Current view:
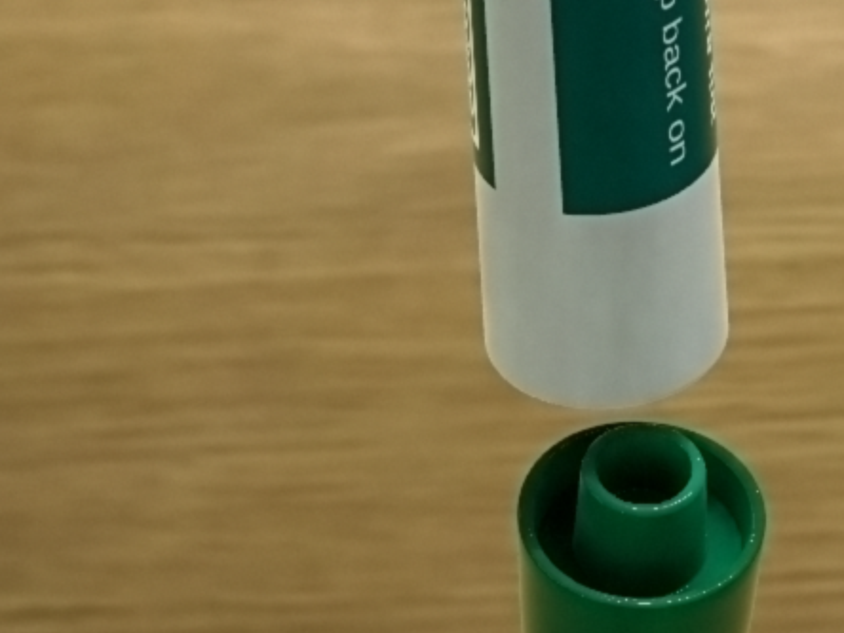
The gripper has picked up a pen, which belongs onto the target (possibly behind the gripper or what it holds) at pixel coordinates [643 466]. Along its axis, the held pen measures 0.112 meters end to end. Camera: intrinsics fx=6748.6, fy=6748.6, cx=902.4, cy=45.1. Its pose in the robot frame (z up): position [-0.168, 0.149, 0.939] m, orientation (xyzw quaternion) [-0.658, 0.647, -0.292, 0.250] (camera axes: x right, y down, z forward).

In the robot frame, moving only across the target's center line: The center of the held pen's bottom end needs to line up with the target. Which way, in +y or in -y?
-y

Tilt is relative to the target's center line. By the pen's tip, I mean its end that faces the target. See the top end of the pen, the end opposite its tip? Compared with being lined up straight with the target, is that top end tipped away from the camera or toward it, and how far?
Away from the camera, 11 degrees.

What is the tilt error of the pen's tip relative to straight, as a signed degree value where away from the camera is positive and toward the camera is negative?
-11°

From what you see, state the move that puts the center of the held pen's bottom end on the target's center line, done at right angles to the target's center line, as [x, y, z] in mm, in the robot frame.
[-8.8, -3.0, 0.0]

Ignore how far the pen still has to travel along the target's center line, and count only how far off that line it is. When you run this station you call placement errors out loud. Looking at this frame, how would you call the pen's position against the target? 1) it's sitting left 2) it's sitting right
1

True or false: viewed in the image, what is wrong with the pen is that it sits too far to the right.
False

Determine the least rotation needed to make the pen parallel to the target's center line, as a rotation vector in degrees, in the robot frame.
[5, -11, 0]

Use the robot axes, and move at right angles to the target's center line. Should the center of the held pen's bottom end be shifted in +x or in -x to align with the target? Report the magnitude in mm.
-x, 8.8 mm

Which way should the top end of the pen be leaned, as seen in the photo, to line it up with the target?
Right

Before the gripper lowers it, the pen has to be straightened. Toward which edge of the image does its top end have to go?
Right

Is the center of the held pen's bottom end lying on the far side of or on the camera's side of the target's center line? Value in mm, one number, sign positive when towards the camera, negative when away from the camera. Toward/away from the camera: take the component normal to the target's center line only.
-8.7

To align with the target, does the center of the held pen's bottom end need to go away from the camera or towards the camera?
towards
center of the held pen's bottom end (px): [607, 339]
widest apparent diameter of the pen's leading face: 244 px
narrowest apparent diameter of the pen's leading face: 145 px
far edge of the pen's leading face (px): [612, 267]
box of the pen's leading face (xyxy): [485, 268, 727, 413]
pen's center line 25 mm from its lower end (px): [590, 63]
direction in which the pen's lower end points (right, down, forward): [0.02, 0.83, 0.56]
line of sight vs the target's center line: 42°
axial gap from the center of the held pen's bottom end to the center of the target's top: 4.3 mm
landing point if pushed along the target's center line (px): [605, 378]
